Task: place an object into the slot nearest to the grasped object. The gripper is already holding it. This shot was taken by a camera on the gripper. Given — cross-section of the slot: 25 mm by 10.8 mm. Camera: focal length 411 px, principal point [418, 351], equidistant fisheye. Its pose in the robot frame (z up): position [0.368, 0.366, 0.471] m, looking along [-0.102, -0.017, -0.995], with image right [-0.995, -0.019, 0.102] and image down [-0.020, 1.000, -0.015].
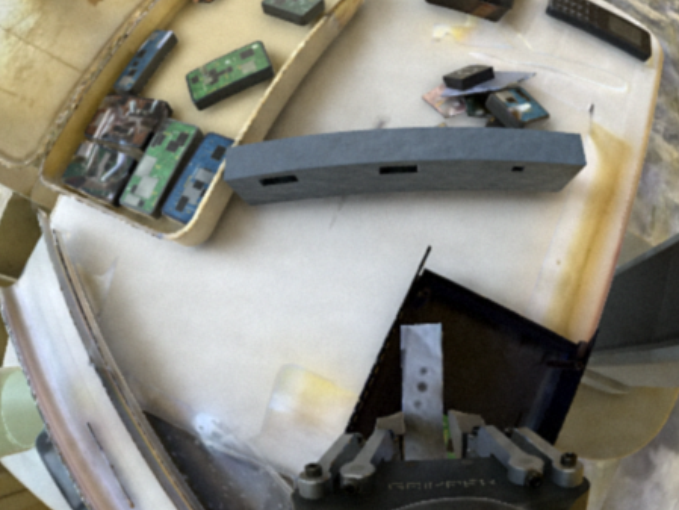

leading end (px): [421, 325]
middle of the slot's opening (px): [398, 169]
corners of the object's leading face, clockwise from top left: [401, 324], [442, 323], [440, 325], [401, 327]
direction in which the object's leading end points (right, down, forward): [-0.05, -0.99, 0.11]
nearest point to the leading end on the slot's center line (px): [406, 326]
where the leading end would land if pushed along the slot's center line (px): [411, 164]

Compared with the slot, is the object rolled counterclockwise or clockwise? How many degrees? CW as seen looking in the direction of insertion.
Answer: 0°

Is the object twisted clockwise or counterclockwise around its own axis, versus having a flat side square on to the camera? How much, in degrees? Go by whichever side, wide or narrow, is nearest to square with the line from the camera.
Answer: clockwise, 3°

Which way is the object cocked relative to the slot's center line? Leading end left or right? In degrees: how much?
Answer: right, 1°

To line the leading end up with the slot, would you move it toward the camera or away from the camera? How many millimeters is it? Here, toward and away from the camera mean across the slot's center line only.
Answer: Can't tell exactly from this view: somewhere between 2.0 mm away and 12.0 mm away. I'd look again from closer, or from another side.

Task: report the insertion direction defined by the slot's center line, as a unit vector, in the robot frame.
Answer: [0.08, -1.00, 0.00]

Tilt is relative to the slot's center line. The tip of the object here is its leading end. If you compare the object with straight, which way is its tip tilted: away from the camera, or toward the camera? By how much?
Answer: Away from the camera, 6 degrees

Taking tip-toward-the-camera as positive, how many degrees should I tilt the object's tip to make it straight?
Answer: 6 degrees

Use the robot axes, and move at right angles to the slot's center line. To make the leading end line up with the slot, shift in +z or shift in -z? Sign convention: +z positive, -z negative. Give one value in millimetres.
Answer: -6.9

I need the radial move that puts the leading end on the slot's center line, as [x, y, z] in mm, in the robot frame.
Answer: [7.9, 0.6, -6.9]
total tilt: 6°
